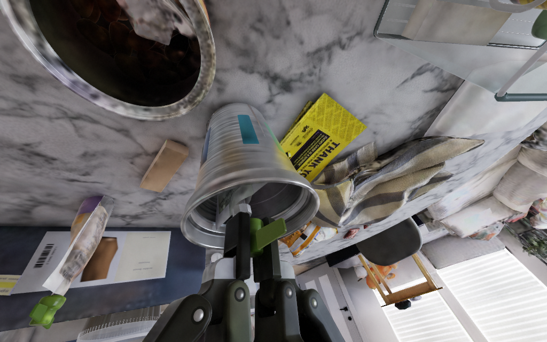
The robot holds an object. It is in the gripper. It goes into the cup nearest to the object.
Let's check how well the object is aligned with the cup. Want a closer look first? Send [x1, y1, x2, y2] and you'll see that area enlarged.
[110, 32, 420, 342]
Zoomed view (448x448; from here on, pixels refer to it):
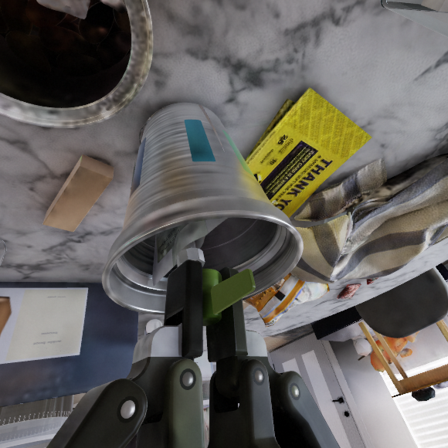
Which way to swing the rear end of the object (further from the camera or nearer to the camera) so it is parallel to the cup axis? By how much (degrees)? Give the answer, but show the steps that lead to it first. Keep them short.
Leading end at [202, 274]
20 mm back along its center line: [206, 317]
If it were straight, that would be at [209, 316]
The difference has a component of 0.6 px further from the camera
At about 0.82 px/mm, that's 0.6 / 0.82 = 0.7 mm
Its rear end leans asin(0.7 / 20) = 2° that way, so its leading end points nearer to the camera
So: 2 degrees nearer
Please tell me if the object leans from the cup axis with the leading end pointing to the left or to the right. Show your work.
Leading end at [202, 274]
20 mm back along its center line: [206, 317]
If it were straight, that would be at [209, 316]
The difference has a component of 2.9 px to the left
At about 2.34 px/mm, that's 2.9 / 2.34 = 1.2 mm
Its rear end leans asin(1.2 / 20) = 3° that way, so its leading end points to the right
So: right
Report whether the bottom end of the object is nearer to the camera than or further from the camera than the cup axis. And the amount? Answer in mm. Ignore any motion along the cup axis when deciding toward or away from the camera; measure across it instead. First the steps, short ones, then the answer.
Leading end at [202, 274], cup at [211, 274]
Gap along the axis ≈ 2.1 mm
Pushed straight in, it lands at [201, 270]
Its miss has a component of 5.9 px nearer to the camera
Scale that way ≈ 0.96 px/mm
Offset = 5.9 / 0.96 = 6.1 mm
So: 6.1 mm nearer
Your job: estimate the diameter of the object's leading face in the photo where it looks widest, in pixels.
36
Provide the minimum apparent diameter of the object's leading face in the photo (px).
16
